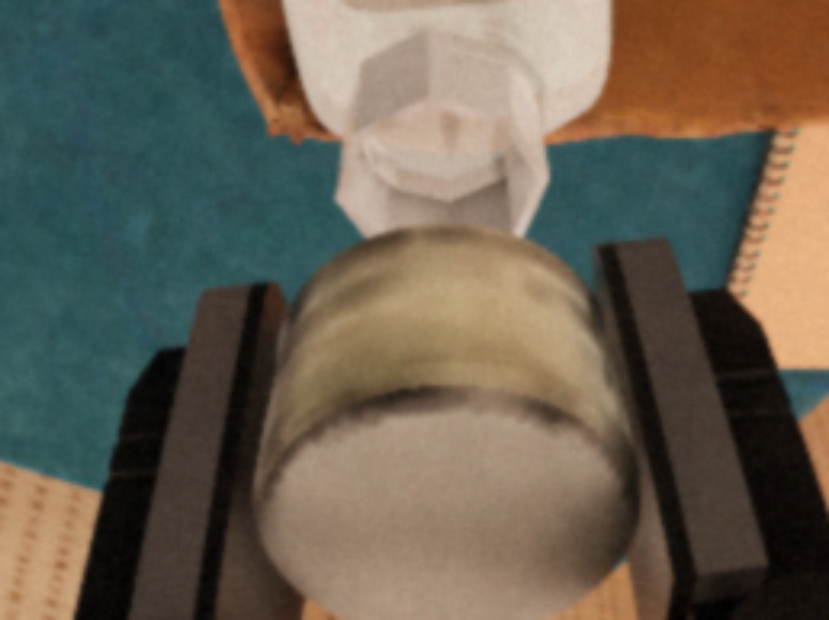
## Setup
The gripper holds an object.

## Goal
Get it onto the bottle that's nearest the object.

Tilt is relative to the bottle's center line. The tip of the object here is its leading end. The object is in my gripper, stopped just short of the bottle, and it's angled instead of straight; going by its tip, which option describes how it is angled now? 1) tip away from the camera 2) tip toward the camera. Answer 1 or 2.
1

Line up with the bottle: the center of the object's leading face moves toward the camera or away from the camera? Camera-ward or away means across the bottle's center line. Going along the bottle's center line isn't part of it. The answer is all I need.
Away

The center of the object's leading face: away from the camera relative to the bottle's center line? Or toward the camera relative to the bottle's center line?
Toward

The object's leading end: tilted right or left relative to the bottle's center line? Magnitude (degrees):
0 degrees

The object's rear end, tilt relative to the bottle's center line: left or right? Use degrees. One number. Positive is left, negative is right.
0

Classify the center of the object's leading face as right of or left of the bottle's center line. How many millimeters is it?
Left, 0.2 mm

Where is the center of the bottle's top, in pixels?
[441, 188]

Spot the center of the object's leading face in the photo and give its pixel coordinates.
[444, 369]

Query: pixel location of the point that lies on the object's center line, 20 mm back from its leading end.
[448, 525]

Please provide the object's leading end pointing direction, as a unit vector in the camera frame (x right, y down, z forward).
[-0.03, -0.61, 0.79]

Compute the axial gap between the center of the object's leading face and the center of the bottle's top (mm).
31.9 mm

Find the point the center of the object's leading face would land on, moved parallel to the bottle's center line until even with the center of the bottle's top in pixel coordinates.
[439, 172]

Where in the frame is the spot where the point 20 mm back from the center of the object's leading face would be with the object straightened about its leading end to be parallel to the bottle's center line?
[450, 549]

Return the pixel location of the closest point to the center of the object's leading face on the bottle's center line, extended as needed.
[447, 385]
